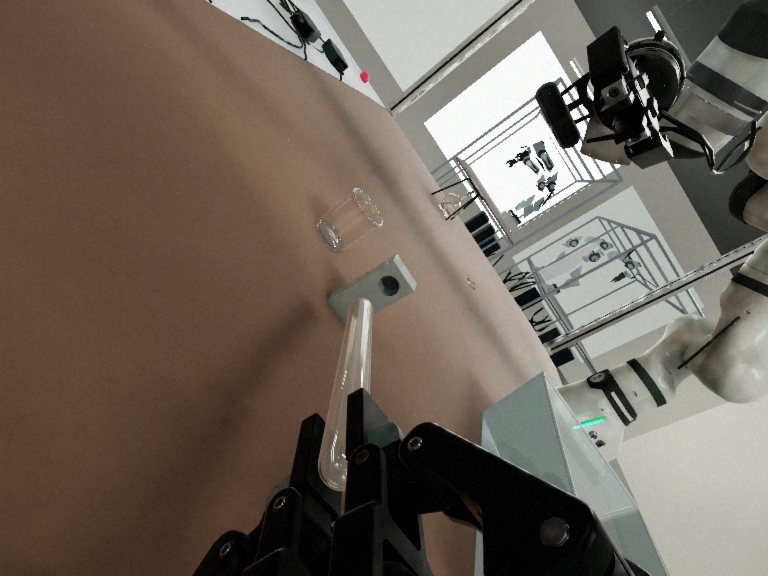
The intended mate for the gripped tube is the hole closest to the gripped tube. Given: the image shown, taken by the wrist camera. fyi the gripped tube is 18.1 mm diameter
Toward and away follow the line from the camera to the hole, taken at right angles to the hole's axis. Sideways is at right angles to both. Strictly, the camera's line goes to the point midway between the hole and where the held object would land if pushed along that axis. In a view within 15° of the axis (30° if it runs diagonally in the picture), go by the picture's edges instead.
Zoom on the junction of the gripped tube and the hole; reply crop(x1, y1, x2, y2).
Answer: crop(300, 240, 420, 360)
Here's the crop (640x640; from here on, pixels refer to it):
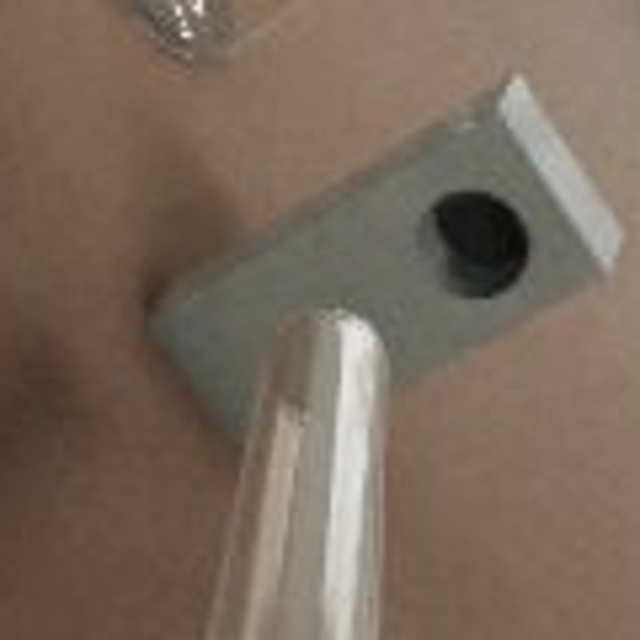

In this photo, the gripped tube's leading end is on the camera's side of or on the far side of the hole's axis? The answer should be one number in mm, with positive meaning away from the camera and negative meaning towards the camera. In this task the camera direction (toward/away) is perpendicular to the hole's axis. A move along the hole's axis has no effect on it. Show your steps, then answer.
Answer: Leading end at (325, 367), hole at (472, 245)
Gap along the axis ≈ 52.6 mm
Pushed straight in, it lands at (400, 241)
Its miss has a component of 30.6 px away from the camera
Scale that way ≈ 5.51 px/mm
Offset = 30.6 / 5.51 = 5.6 mm
Final answer: 5.6

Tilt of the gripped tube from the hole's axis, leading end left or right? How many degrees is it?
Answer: left, 8°

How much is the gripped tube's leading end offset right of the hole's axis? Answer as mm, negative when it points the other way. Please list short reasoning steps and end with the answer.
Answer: Leading end at (325, 367), hole at (472, 245)
Gap along the axis ≈ 52.6 mm
Pushed straight in, it lands at (400, 241)
Its miss has a component of 65.1 px left
Scale that way ≈ 6.0 px/mm
Offset = 65.1 / 6.0 = 10.8 mm
Final answer: -10.8

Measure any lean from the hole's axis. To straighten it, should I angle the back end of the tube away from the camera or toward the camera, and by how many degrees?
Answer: Away from the camera, 10 degrees

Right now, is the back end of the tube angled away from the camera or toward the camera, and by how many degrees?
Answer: Toward the camera, 10 degrees
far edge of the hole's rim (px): (446, 291)
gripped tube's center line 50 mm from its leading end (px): (309, 500)
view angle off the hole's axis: 23°
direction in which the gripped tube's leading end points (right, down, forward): [-0.02, -0.28, 0.96]
